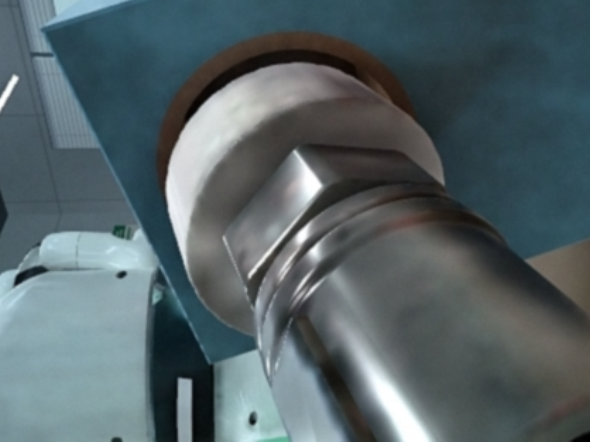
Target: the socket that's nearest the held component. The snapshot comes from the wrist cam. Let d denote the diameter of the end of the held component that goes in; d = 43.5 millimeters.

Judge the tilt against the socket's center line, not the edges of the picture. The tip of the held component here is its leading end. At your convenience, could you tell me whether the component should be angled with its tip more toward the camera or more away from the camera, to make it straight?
Away
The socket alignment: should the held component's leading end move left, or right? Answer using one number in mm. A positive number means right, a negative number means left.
2
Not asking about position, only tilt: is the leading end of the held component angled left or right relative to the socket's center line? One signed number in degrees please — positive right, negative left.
-11
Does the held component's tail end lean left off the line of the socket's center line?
no
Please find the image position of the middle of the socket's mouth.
[292, 164]
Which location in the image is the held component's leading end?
[287, 178]
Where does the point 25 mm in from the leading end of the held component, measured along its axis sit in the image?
[343, 254]
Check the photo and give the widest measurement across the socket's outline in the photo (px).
232
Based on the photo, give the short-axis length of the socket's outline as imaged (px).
209
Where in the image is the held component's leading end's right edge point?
[391, 136]
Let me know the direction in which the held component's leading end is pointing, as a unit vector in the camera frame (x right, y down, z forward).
[-0.37, -0.43, 0.83]
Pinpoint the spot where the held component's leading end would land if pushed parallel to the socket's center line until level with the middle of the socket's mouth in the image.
[283, 163]
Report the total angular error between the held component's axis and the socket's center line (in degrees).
12
